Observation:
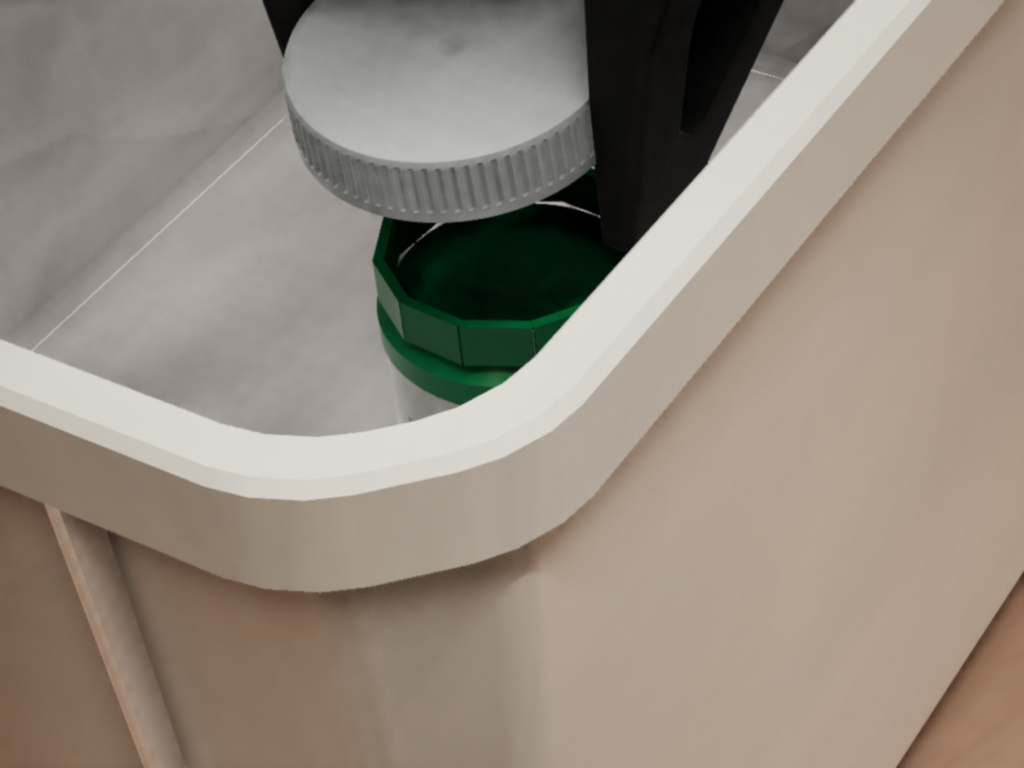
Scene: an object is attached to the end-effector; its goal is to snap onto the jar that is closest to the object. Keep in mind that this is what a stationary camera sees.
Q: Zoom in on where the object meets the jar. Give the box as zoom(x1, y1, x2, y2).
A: zoom(250, 0, 800, 550)
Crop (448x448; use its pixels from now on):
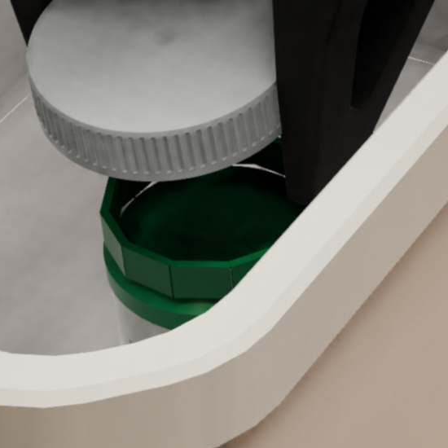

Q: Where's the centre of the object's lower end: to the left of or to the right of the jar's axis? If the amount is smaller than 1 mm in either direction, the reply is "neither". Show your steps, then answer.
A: Bottom at [172, 83], jar at [213, 195]
Gap along the axis ≈ 21.4 mm
Pushed straight on, it lands at [186, 197]
Its miss has a component of 27.2 px left
Scale that way ≈ 6.51 px/mm
Offset = 27.2 / 6.51 = 4.2 mm
=> Left

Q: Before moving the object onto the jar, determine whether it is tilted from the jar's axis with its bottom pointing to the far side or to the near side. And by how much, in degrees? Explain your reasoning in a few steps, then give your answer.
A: If it were straight, the object would be seen about 55° from end-on
It's seen about 49° from end-on
Its tail end leans 55 - 49 = 6° to the near side, so its bottom points to the far side
=> Far side, 6 degrees
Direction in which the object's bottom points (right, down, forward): [0.13, 0.67, 0.73]
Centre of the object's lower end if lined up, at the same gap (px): [201, 80]
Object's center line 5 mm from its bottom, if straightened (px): [169, 54]
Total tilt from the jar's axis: 7 degrees
